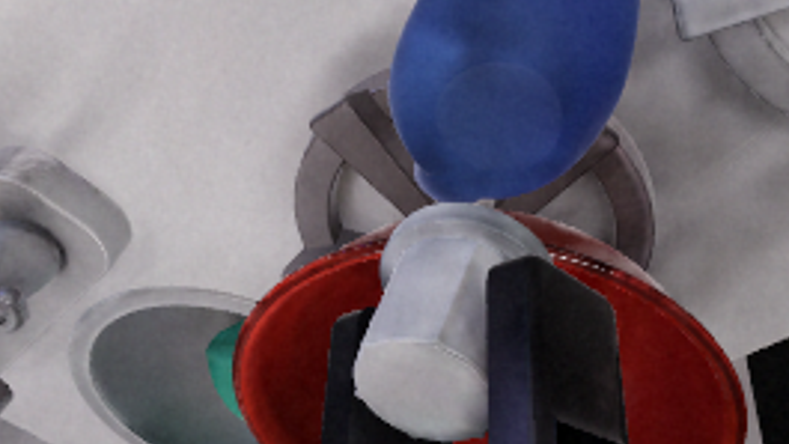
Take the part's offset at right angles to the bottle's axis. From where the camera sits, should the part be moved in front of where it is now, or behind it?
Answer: in front
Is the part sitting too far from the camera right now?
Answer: Yes
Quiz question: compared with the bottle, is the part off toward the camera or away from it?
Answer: Away from it
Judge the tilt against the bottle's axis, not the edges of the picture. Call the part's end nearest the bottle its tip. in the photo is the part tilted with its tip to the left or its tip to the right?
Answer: right
